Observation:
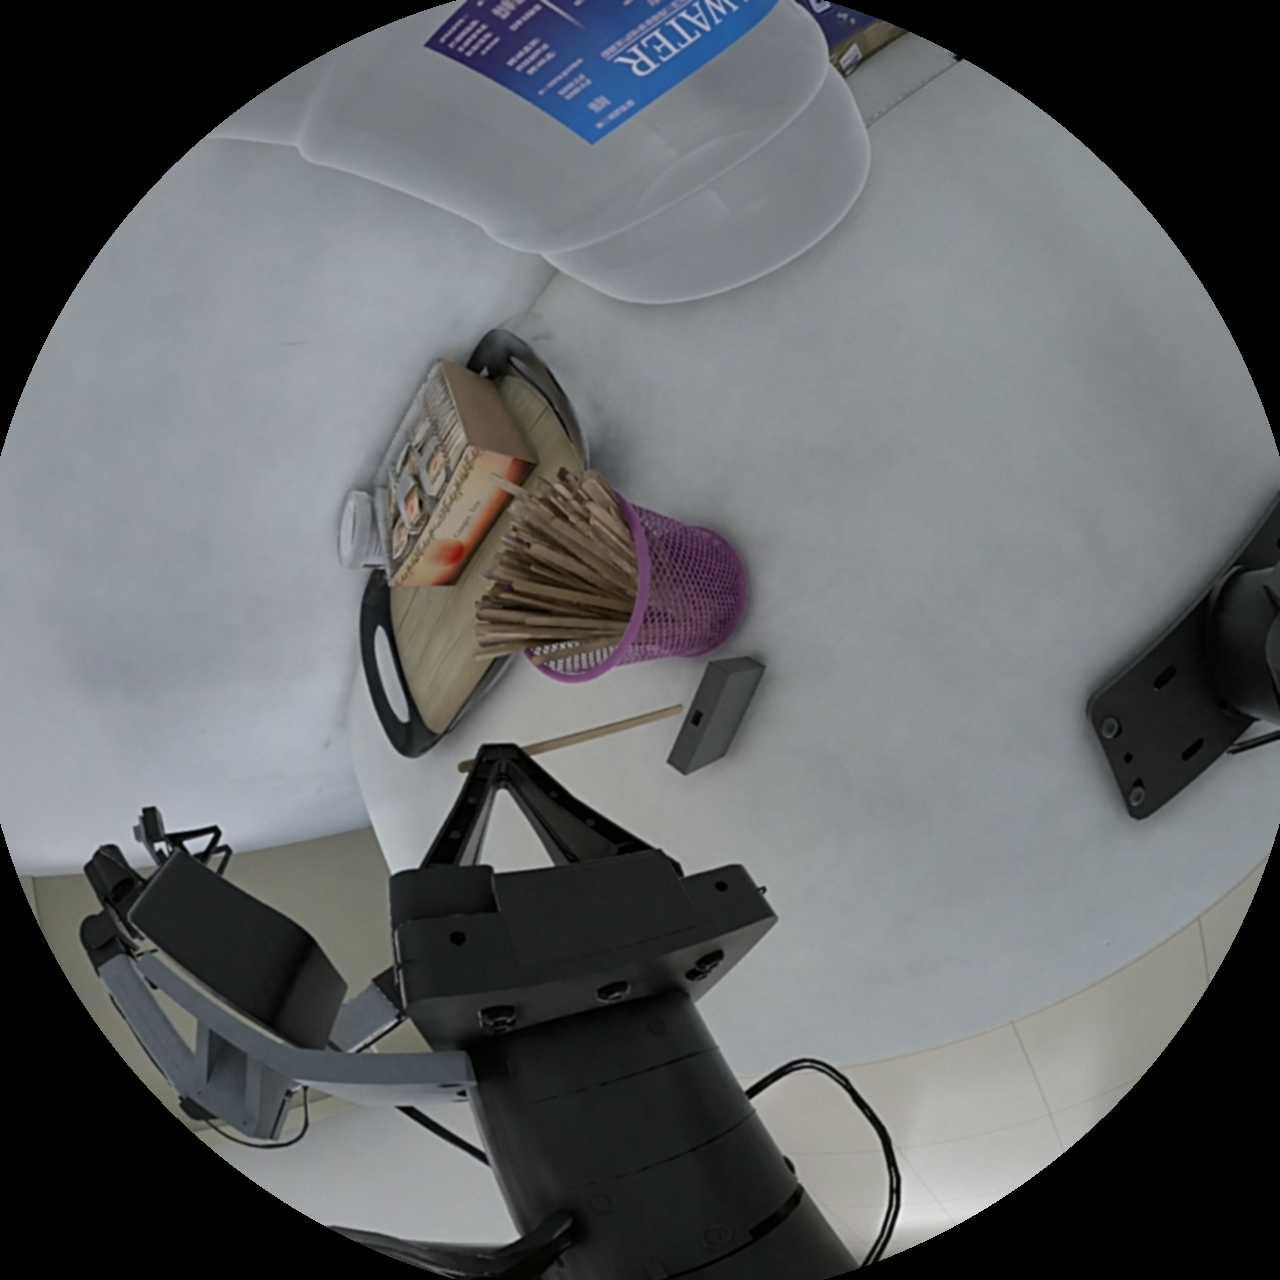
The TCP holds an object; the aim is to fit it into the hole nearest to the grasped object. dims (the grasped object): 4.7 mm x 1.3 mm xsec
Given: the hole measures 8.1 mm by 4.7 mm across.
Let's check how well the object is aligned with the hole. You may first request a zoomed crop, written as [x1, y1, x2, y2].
[630, 650, 730, 750]
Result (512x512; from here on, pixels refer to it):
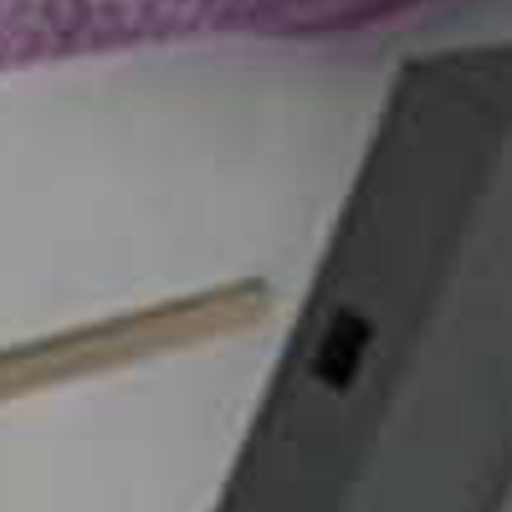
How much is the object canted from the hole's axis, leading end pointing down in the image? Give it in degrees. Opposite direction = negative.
-0.8
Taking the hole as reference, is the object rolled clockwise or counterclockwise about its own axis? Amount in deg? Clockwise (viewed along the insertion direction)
Unclear from this view: somewhere between 20.0° clockwise and 10.0° counterclockwise. A closer look or another angle would help.
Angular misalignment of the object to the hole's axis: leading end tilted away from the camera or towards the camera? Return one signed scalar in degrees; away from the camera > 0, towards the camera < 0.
-12.3
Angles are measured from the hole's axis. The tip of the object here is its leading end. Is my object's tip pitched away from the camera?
No.
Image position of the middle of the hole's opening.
x=342, y=348
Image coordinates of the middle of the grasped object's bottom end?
x=269, y=297
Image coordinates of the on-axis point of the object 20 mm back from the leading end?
x=108, y=344
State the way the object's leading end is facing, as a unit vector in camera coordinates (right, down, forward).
[0.76, -0.11, 0.64]
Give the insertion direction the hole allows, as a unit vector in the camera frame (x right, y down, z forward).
[0.63, -0.03, 0.78]
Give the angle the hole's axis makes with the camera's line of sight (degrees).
33.5
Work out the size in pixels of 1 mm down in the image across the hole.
10.2
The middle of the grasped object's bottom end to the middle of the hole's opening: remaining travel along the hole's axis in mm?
12.3 mm
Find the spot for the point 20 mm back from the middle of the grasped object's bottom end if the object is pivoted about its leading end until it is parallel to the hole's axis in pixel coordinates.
x=141, y=331
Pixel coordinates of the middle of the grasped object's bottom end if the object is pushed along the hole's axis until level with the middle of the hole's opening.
x=339, y=278
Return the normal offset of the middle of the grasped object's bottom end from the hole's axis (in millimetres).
7.0
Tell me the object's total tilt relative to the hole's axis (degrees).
12.3
